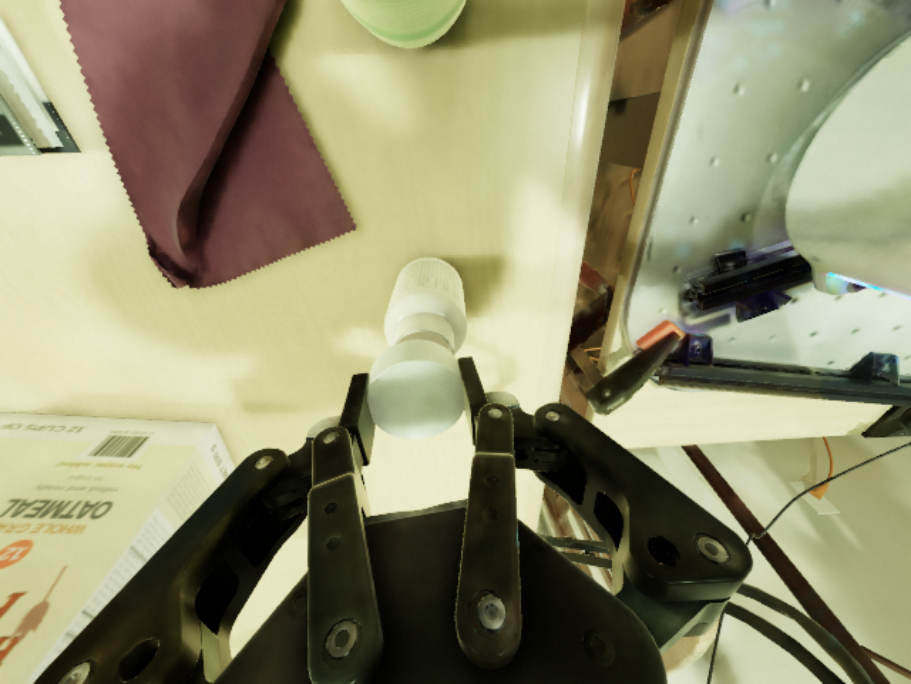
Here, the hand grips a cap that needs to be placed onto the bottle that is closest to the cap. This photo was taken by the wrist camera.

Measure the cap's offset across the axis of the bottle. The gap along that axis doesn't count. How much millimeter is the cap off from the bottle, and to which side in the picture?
2.1 mm to the left
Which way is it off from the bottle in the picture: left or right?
Left
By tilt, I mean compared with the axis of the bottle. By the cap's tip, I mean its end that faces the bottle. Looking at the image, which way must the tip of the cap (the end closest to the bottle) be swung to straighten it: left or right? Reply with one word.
right
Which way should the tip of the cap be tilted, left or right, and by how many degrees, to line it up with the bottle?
Right, 5 degrees
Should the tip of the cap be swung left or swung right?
It should be swung right.
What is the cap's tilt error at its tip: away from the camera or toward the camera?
The tip is off by 7° away from the camera.
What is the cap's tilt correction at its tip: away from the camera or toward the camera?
The tip needs 7° toward the camera.
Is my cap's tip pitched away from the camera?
Yes.
